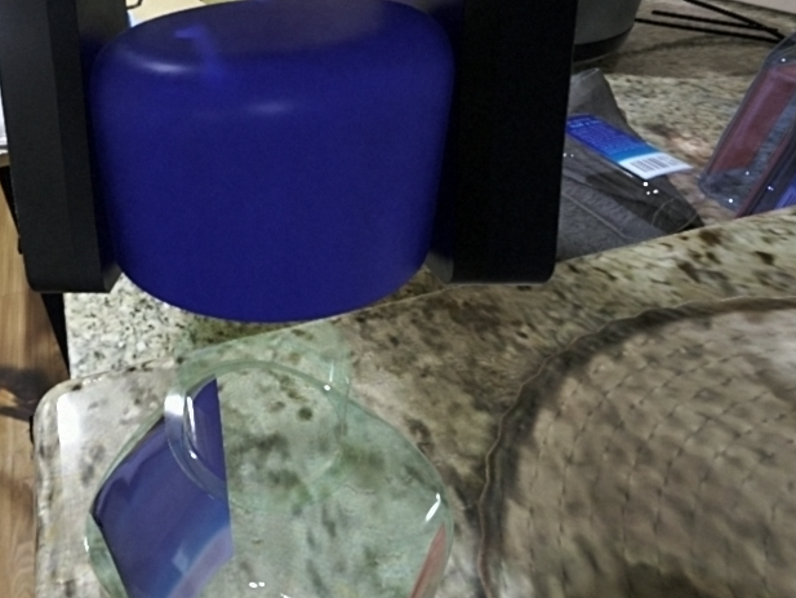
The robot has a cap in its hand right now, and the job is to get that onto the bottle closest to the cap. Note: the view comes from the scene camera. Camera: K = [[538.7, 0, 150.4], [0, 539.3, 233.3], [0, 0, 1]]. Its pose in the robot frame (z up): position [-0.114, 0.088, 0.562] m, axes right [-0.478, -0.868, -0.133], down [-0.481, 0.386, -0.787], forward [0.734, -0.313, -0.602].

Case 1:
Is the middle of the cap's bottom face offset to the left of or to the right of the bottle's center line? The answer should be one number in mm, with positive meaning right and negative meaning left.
0.3
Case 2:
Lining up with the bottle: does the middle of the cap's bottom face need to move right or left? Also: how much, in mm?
left, 0.3 mm
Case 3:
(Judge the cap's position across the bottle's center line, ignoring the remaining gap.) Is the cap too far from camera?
No
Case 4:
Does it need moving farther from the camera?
Yes.
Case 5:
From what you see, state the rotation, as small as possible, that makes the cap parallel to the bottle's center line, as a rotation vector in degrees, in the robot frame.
[-4, -5, 0]
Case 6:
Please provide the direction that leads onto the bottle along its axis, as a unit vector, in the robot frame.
[0.00, 0.00, -1.00]
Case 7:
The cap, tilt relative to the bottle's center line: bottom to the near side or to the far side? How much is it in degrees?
near side, 6°
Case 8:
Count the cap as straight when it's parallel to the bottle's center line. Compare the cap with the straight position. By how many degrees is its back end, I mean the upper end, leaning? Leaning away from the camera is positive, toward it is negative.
+6°
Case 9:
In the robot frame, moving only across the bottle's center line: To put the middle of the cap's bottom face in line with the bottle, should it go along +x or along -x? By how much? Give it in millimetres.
+x, 5.9 mm
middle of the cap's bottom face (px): (261, 224)
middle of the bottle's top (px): (260, 354)
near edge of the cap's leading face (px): (262, 326)
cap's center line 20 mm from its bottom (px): (258, 20)
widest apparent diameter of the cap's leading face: 316 px
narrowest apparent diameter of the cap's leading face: 165 px
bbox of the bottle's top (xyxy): [174, 293, 351, 432]
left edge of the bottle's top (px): (174, 351)
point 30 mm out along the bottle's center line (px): (257, 181)
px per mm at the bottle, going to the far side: 5.4
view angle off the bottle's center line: 40°
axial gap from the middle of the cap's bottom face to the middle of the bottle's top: 29.4 mm
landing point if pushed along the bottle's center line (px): (263, 396)
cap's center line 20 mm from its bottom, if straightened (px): (258, 27)
